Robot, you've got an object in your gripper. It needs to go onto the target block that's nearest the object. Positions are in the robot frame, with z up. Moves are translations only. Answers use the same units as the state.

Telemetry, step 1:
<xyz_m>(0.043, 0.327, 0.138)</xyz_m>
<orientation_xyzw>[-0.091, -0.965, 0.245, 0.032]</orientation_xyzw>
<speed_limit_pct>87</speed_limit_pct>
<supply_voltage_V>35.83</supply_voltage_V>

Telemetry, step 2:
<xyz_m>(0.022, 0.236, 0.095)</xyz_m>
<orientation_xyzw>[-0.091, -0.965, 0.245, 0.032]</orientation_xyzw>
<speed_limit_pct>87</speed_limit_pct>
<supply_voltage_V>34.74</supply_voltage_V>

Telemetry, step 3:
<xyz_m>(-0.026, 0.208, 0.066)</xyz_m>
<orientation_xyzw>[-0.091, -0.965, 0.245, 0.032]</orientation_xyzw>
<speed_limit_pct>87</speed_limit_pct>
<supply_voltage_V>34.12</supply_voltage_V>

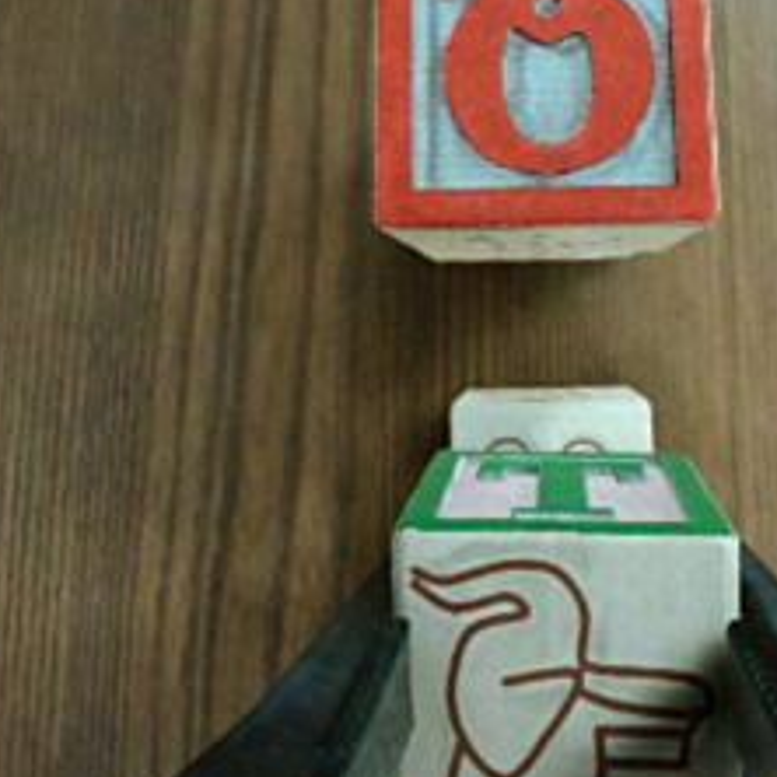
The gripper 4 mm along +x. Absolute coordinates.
(-0.022, 0.208, 0.066)
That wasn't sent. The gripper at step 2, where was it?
(0.022, 0.236, 0.095)
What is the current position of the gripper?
(-0.026, 0.208, 0.066)
